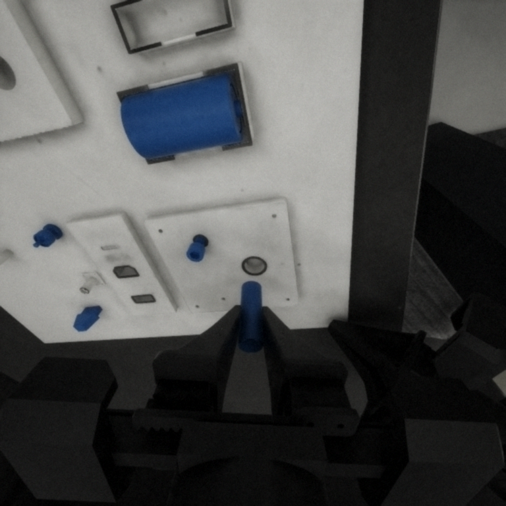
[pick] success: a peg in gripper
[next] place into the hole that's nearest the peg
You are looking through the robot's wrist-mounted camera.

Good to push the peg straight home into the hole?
No. Swing the peg's tail end 3° left, pivoting on its leading end. Shift the peg 0.5 mm right and 3.2 mm closer to the camera. Then push it straight in.
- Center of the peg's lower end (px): [251, 287]
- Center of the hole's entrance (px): [254, 266]
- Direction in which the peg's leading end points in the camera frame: [0.02, -0.63, 0.78]
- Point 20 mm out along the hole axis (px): [252, 282]
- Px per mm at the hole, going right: 1.2
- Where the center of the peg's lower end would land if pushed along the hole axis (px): [253, 269]
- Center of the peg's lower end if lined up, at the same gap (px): [252, 284]
